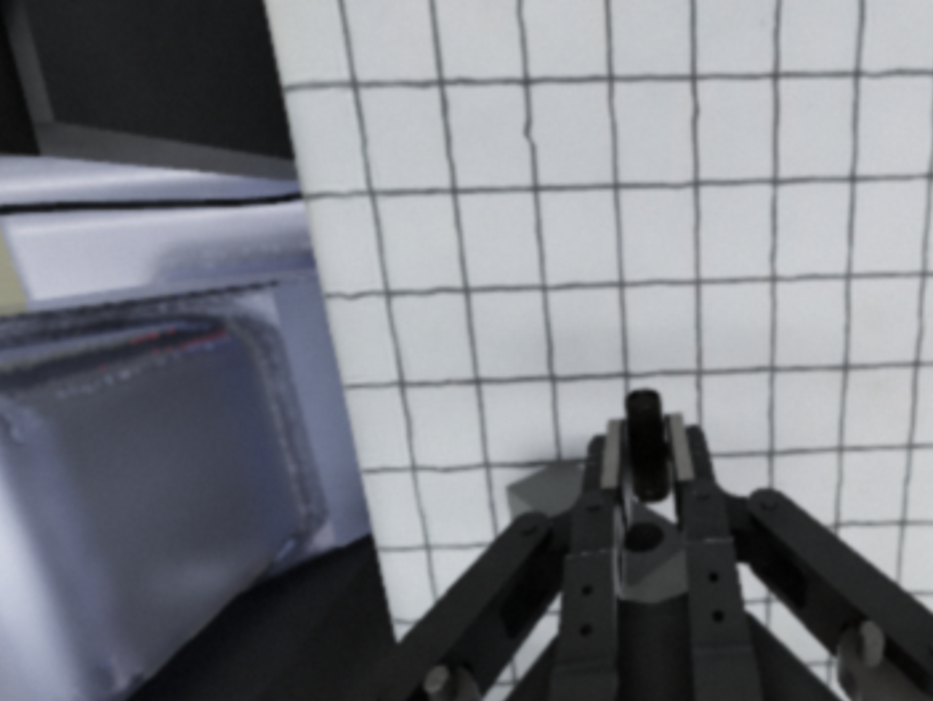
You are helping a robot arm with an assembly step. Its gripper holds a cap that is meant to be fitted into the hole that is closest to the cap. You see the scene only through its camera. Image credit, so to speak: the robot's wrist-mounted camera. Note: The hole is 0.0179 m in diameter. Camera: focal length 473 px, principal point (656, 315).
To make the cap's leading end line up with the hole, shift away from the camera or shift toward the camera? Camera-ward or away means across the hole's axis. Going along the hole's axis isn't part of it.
Toward
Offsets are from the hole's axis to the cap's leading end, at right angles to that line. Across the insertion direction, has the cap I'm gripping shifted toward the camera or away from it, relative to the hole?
It has shifted away from the camera.
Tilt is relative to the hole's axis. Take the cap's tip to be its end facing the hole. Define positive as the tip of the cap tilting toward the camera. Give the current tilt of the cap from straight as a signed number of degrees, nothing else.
-10.2
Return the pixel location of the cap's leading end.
(652, 489)
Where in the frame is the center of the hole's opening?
(641, 536)
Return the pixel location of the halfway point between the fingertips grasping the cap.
(648, 447)
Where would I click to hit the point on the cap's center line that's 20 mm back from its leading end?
(648, 449)
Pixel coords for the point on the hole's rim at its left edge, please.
(618, 539)
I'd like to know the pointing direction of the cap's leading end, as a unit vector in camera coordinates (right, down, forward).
[0.08, 0.92, 0.38]
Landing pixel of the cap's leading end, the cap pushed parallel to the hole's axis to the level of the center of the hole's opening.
(655, 524)
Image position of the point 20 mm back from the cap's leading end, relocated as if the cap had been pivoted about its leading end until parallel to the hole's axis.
(648, 444)
